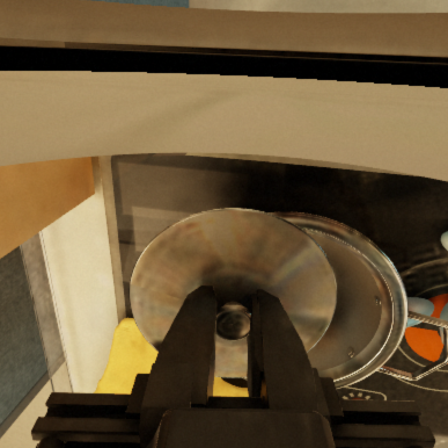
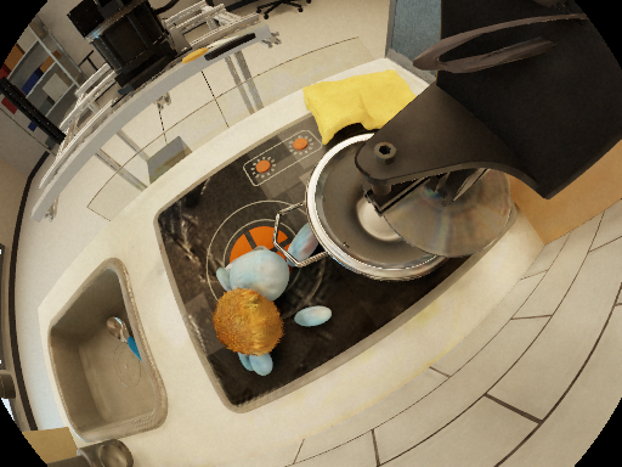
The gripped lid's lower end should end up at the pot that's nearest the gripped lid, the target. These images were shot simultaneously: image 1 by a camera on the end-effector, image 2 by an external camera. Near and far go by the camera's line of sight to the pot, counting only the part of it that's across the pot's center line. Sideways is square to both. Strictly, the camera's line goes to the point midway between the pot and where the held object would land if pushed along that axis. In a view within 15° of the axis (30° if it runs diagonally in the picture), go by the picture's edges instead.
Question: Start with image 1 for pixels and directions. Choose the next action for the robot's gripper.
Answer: Tilt the gripped lid's rear end 10° left, pivoting on its leading end. Move the gripped lid 23.9 mm right and 17.6 mm away from the camera. Then slide it straight in.
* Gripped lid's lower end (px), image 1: [233, 301]
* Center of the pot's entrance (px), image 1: [287, 313]
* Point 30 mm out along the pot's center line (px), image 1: [286, 370]
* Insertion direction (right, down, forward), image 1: [0.17, -0.36, 0.92]
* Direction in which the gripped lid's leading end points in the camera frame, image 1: [0.00, -0.36, 0.93]
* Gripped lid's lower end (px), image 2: [446, 182]
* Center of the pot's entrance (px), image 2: [390, 194]
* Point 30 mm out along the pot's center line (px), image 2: [398, 164]
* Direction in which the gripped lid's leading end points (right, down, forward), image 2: [0.28, 0.24, 0.93]
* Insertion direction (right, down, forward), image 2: [0.15, 0.34, 0.93]
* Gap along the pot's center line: 18.3 mm
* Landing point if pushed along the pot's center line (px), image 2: [436, 197]
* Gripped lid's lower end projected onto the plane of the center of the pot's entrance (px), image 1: [239, 273]

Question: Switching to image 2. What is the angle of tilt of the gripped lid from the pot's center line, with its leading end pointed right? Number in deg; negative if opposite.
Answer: 3

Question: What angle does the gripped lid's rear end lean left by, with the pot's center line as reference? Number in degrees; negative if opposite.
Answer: 3

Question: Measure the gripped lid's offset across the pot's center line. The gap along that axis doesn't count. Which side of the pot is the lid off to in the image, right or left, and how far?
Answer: Right, 26.6 mm

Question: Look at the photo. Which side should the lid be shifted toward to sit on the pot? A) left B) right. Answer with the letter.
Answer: A

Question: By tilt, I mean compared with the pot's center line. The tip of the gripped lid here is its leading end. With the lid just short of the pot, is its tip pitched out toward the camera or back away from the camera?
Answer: Back away from the camera
